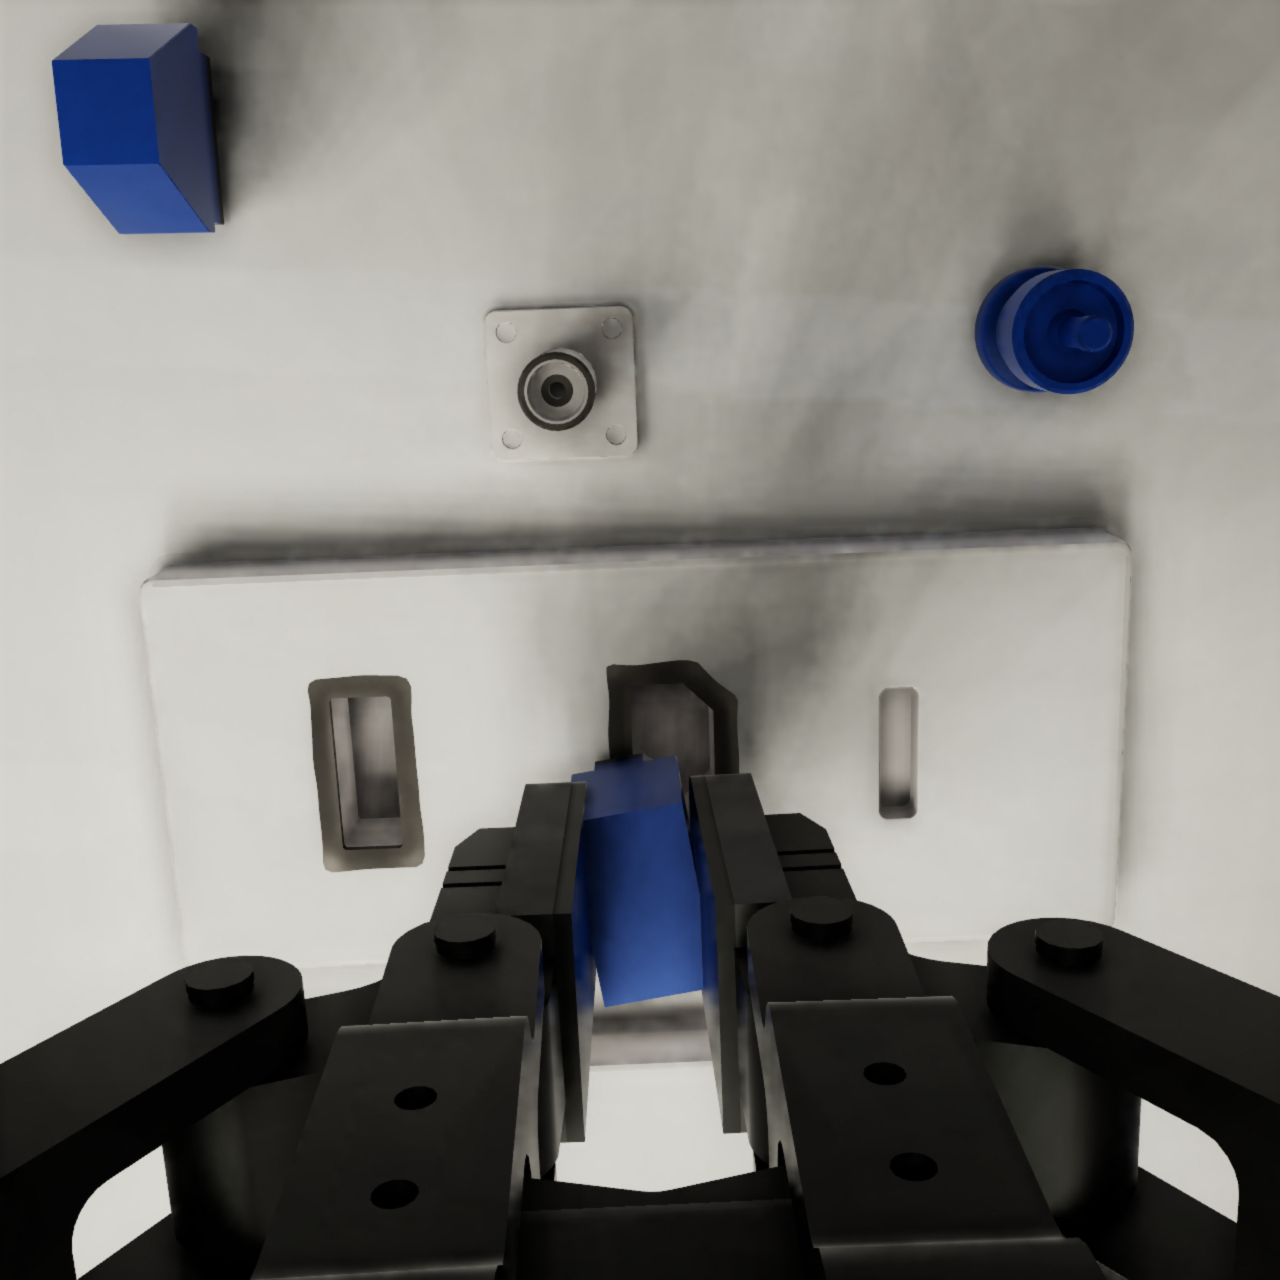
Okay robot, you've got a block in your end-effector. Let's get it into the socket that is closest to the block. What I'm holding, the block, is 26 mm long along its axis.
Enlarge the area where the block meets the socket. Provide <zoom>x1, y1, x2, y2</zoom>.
<zoom>390, 540, 820, 970</zoom>
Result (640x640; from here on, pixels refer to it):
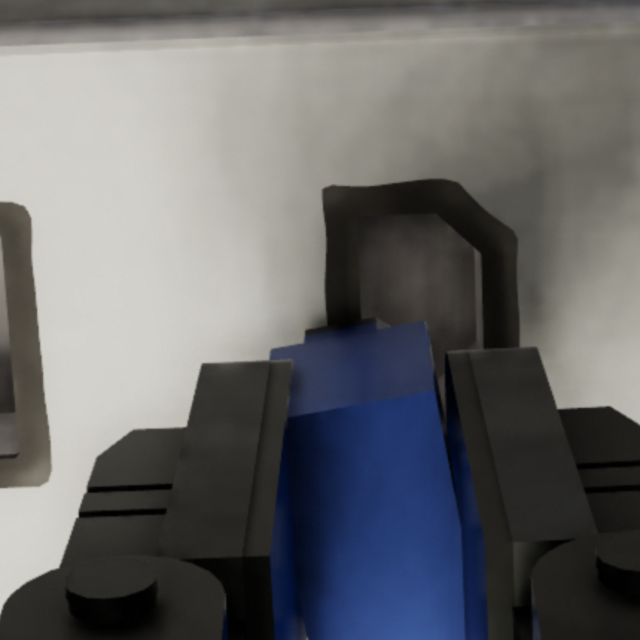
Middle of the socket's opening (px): (421, 325)
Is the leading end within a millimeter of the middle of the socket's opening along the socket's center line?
Yes
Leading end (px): (371, 415)
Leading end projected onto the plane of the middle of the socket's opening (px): (371, 412)
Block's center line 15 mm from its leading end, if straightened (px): (374, 487)
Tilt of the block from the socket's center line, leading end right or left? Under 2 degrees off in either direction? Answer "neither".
neither
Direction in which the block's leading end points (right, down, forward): [-0.01, -0.22, 0.98]
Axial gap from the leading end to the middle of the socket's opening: 1 mm
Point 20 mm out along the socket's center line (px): (432, 413)
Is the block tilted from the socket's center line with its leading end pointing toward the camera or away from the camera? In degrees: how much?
Away, 0.9 degrees
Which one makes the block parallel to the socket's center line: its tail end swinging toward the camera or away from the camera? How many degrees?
Away, 0.9 degrees
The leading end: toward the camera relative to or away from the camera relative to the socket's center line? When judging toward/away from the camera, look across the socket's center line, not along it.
Away
